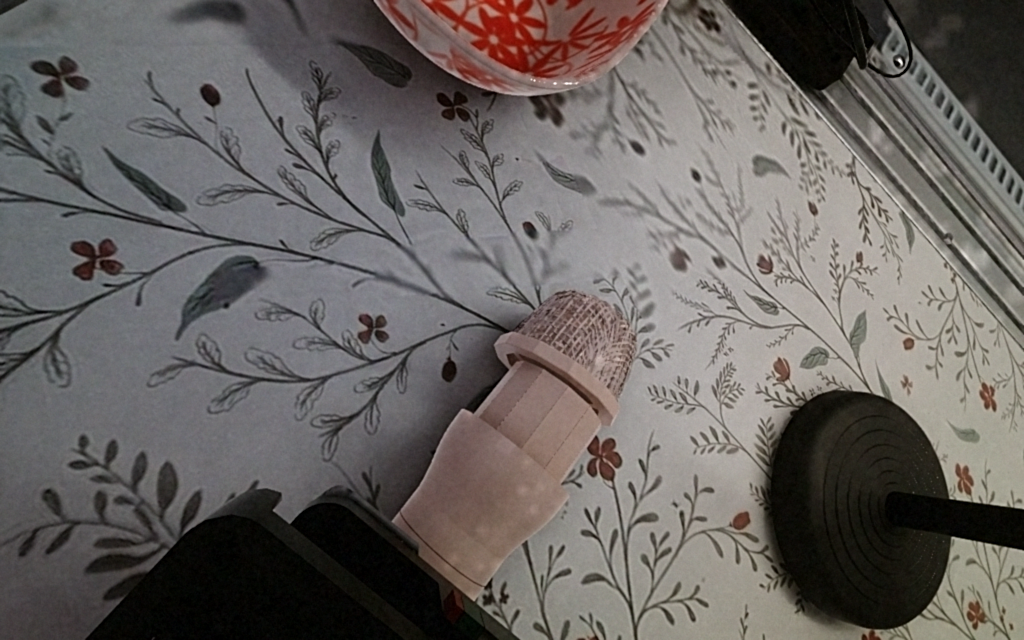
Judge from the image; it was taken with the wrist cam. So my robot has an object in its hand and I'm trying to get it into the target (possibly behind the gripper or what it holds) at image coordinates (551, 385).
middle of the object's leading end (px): x=557, y=394
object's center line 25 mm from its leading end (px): x=513, y=452
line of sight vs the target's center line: 76 degrees
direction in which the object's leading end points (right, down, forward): [0.62, -0.73, 0.29]
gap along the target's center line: 3 mm
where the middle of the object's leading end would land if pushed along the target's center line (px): x=561, y=388
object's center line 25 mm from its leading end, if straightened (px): x=517, y=455
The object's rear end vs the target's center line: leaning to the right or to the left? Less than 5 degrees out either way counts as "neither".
neither
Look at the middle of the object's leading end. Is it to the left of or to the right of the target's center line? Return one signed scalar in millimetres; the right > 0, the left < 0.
4
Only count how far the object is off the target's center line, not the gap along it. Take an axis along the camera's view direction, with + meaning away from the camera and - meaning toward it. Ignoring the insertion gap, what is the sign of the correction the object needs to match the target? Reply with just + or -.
+
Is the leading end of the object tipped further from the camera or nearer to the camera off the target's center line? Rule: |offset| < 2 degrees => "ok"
ok
